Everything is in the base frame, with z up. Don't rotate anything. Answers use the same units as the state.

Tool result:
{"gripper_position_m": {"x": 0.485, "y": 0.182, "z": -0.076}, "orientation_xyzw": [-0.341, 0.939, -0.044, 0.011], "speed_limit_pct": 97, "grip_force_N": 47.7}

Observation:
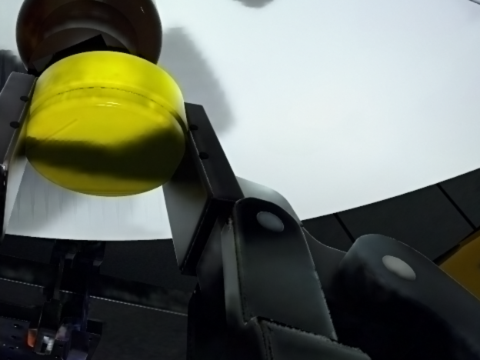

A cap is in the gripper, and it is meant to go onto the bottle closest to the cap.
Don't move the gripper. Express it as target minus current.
{"x": 0.000, "y": 0.000, "z": 0.000}
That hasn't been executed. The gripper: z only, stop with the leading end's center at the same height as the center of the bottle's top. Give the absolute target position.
{"x": 0.485, "y": 0.182, "z": -0.086}
